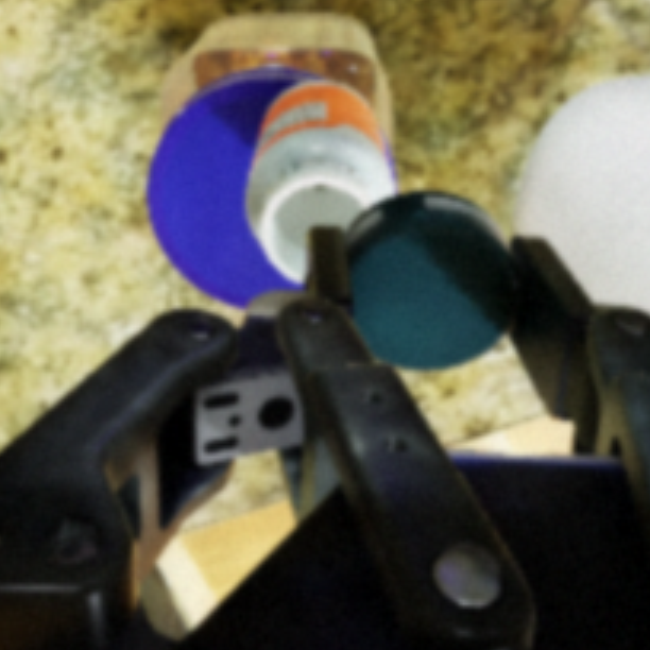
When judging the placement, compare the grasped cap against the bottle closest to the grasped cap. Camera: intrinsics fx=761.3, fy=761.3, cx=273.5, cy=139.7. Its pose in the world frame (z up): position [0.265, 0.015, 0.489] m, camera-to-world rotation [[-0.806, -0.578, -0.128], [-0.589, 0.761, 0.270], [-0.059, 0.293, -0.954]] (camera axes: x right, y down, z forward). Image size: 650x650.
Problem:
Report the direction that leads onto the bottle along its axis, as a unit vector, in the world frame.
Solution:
[0.00, 0.00, -1.00]
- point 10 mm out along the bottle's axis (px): [320, 247]
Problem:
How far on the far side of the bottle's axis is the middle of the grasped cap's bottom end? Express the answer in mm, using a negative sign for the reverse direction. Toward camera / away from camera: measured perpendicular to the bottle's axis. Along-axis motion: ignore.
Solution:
-14.2
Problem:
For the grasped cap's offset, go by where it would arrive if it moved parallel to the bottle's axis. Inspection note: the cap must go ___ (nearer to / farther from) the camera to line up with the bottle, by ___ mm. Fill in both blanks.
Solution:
Farther from, 14.2 mm
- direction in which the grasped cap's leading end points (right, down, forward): [0.04, -0.42, 0.91]
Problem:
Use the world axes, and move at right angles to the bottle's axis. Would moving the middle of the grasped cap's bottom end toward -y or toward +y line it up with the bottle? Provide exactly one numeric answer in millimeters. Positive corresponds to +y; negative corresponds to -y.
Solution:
27.3
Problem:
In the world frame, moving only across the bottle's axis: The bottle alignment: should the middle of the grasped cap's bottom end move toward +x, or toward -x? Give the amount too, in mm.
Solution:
7.5 mm +x
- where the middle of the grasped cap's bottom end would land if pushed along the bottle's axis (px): [396, 179]
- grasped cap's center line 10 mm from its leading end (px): [427, 291]
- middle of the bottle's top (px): [320, 233]
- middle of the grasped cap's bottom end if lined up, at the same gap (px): [320, 331]
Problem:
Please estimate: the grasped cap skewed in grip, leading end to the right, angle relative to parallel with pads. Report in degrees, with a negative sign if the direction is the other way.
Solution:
-0.2
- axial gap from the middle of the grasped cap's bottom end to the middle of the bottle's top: 56.0 mm
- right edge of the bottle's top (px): [380, 226]
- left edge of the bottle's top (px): [261, 239]
